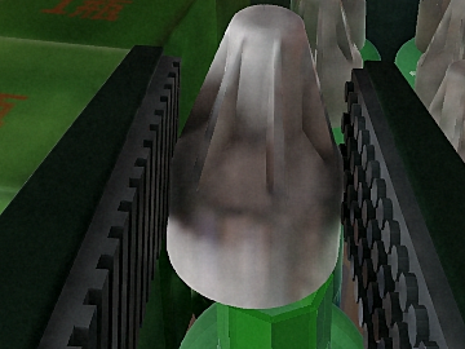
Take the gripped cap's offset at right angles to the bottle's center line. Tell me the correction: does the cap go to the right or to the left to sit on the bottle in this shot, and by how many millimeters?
To the right, 4 millimeters
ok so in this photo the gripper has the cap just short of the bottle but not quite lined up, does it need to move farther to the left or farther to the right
farther to the right
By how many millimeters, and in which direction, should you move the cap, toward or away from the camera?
11 mm away from the camera
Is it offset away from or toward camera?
Toward
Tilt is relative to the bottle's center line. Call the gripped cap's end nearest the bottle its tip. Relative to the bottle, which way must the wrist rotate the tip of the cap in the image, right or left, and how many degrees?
Right, 3.8 degrees
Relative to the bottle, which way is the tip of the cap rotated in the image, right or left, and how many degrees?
Left, 3.8 degrees
